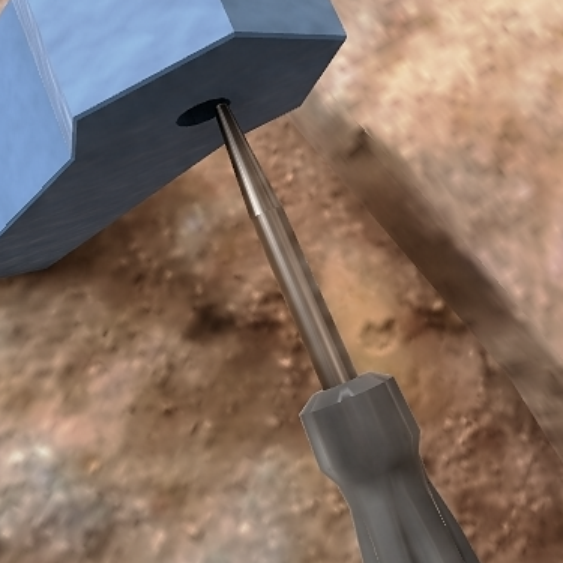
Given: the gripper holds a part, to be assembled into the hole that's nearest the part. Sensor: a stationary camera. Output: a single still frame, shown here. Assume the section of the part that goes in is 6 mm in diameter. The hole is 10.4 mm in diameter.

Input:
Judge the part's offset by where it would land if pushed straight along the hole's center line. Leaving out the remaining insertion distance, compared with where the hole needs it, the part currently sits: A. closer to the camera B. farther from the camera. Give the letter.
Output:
A
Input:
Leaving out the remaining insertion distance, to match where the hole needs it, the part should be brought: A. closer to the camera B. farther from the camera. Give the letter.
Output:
B
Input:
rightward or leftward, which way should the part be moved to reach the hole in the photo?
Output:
leftward
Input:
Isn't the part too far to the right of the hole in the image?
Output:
Yes
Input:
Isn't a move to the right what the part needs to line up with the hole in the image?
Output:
No
